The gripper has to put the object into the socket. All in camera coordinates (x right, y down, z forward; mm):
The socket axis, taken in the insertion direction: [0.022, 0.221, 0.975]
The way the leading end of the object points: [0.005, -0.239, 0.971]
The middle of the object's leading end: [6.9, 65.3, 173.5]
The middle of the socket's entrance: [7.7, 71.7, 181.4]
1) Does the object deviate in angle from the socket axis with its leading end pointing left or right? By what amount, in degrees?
0.8° left
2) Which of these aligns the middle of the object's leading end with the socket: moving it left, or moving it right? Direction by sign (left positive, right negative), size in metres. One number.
-0.0006
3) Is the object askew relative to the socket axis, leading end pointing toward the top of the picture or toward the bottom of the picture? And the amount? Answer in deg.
26.6° up
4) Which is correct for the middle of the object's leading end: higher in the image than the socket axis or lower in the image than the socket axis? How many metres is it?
0.0046 m higher
